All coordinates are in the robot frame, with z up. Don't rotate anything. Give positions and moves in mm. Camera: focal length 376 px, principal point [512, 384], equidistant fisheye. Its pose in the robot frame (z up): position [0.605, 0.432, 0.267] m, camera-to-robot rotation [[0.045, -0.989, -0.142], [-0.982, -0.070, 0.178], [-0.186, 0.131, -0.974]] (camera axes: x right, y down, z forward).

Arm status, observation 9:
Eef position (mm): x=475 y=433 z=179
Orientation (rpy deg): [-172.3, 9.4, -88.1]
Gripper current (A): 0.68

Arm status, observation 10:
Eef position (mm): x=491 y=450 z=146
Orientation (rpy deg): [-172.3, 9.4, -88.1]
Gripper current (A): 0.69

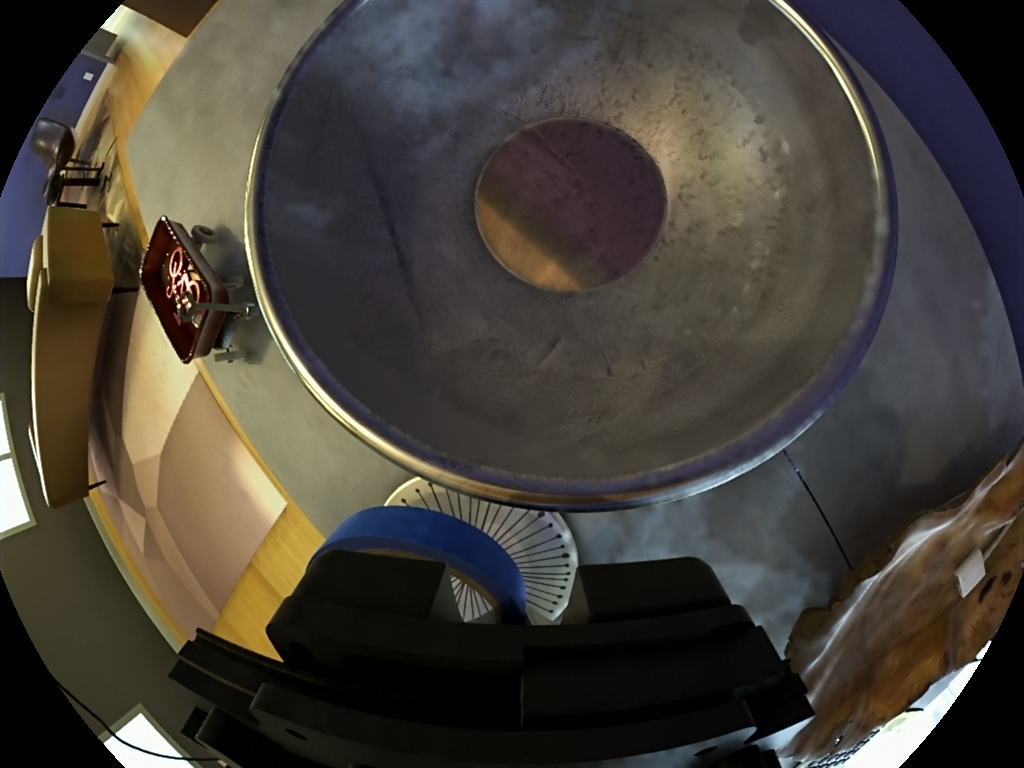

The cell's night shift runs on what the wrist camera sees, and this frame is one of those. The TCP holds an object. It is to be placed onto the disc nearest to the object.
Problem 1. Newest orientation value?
[-172.3, 9.4, -88.1]

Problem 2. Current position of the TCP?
x=491 y=450 z=146

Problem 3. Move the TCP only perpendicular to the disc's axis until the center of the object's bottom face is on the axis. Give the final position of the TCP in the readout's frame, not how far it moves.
x=494 y=434 z=146

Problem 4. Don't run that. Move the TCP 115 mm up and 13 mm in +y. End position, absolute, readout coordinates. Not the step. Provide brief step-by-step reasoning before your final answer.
Now at x=491 y=450 z=146
Move by x=0 y=13 z=115
x: 491 + 0 = 491
y: 450 + 13 = 463
z: 146 + 115 = 261
Answer: x=491 y=463 z=261
